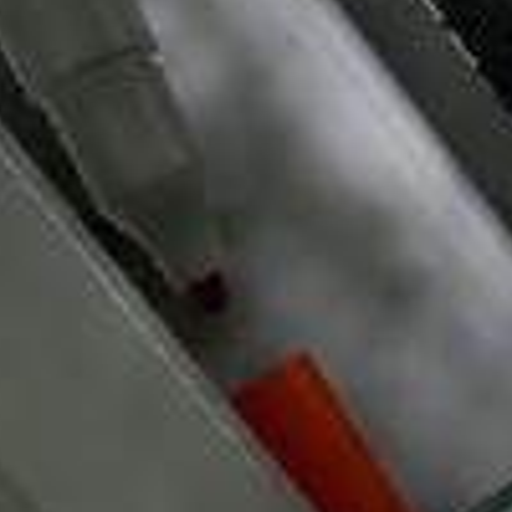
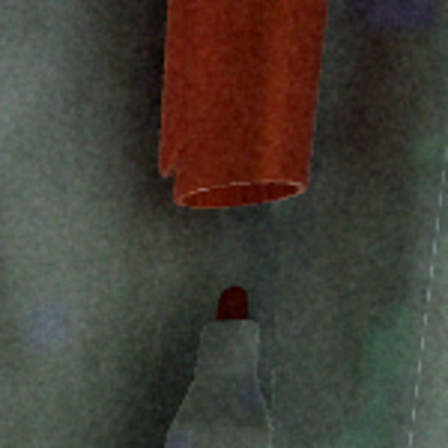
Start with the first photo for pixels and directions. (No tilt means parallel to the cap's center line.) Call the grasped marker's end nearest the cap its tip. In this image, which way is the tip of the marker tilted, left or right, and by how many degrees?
Left, 6 degrees
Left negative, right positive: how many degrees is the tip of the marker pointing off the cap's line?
-6°
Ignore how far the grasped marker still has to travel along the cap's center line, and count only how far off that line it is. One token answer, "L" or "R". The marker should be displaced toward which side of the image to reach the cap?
L
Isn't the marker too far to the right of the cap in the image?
Yes
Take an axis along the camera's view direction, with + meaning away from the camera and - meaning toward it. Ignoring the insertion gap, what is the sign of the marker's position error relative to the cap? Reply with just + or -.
-
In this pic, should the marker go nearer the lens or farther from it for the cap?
Farther
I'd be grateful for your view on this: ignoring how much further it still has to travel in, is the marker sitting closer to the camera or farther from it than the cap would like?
closer
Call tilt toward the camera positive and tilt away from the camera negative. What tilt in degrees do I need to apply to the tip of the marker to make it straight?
+2°
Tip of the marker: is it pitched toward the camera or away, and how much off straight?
Away, 2°
